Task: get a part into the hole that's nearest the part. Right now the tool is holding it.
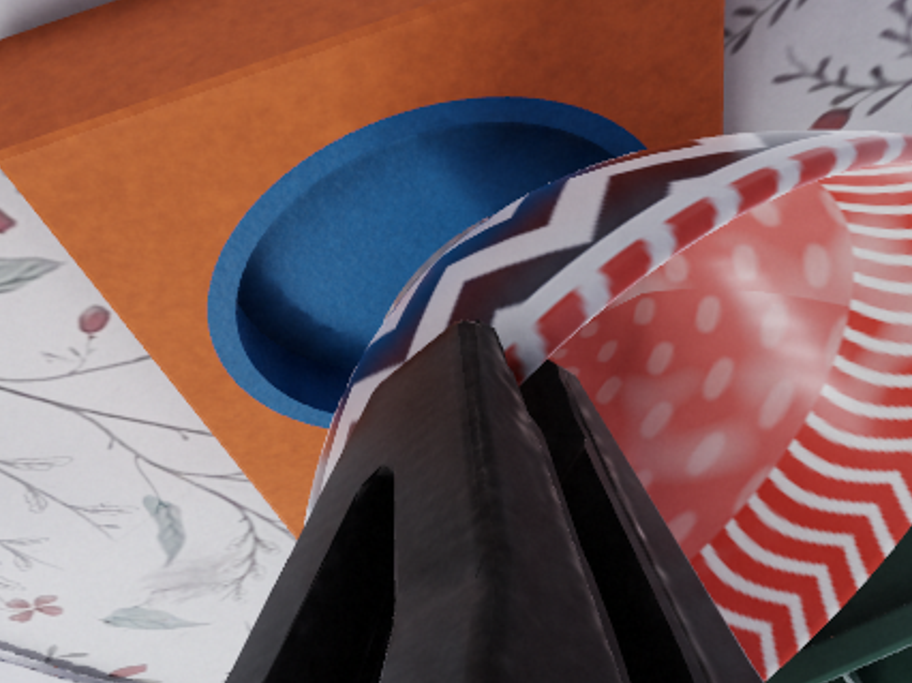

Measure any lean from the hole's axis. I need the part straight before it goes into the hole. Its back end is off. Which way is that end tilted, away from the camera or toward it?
Toward the camera.
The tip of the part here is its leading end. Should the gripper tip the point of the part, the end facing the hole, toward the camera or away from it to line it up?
Toward the camera
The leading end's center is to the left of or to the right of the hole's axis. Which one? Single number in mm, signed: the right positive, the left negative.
5.3
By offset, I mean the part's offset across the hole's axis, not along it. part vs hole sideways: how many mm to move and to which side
5.3 mm, left
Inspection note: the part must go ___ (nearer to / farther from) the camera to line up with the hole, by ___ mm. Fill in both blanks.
Farther from, 2.6 mm
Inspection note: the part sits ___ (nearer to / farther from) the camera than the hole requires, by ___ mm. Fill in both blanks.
Nearer to, 2.6 mm
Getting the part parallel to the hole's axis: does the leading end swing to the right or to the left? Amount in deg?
18 degrees right
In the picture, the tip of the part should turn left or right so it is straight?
right
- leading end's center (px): (499, 332)
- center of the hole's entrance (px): (451, 292)
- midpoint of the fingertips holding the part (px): (477, 379)
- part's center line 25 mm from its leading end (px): (589, 424)
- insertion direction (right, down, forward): [-0.27, -0.76, 0.59]
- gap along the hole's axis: 13.8 mm
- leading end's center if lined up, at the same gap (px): (472, 352)
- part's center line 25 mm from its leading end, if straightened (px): (545, 456)
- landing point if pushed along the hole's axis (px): (476, 273)
